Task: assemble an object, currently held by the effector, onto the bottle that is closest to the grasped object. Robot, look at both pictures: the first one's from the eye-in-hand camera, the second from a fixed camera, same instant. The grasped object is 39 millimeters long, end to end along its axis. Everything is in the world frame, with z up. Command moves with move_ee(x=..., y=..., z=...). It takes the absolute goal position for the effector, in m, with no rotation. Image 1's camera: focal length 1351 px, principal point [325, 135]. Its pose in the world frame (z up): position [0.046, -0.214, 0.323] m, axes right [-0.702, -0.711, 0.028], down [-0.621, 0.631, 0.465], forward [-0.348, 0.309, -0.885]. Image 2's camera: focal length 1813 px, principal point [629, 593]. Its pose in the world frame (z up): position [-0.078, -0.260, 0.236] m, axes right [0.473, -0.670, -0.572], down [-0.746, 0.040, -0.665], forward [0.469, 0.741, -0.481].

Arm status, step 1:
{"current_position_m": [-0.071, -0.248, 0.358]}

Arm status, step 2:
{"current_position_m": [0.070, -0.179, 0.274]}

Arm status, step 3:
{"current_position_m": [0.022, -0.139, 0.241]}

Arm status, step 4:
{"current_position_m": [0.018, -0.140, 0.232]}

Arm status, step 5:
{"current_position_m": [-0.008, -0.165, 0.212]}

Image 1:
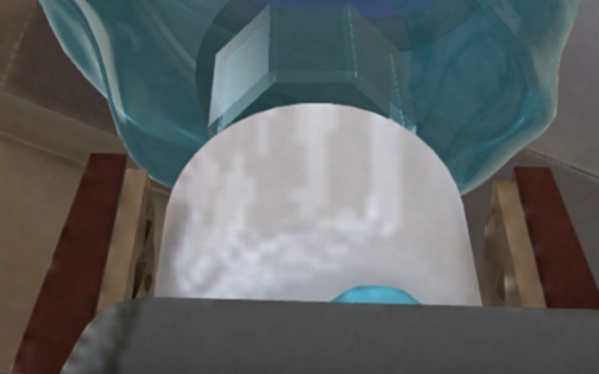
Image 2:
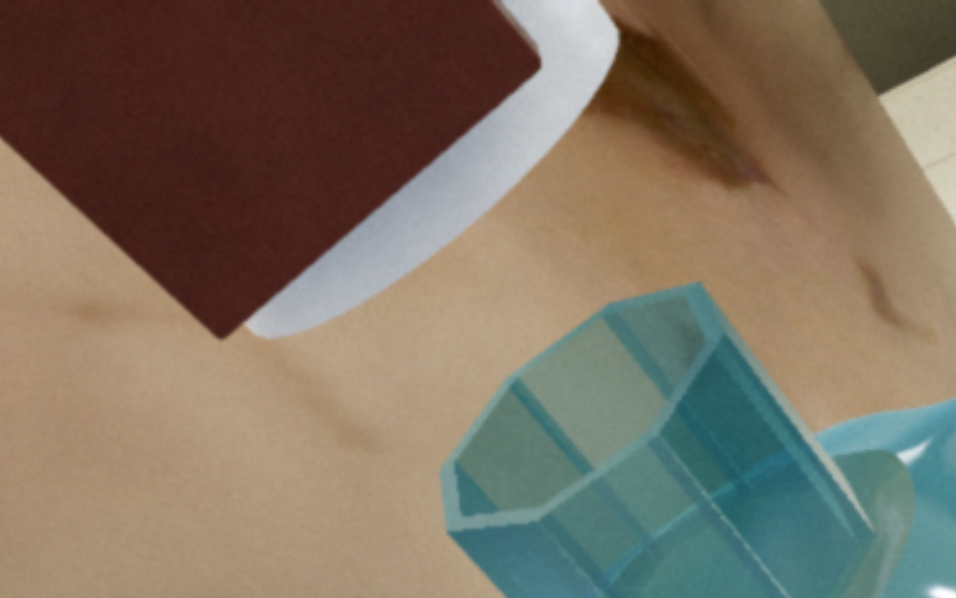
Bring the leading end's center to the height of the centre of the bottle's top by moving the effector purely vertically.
move_ee(x=-0.008, y=-0.165, z=0.193)

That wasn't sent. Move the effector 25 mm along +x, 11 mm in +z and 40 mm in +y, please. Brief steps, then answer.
Now at [-0.008, -0.165, 0.212]
Move by [0.025, 0.040, 0.011]
x: -0.008 + 0.025 = 0.017
y: -0.165 + 0.040 = -0.125
z: 0.212 + 0.011 = 0.223
Final answer: move_ee(x=0.017, y=-0.125, z=0.223)

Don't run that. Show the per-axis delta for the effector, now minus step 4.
[-0.026, -0.025, -0.020]
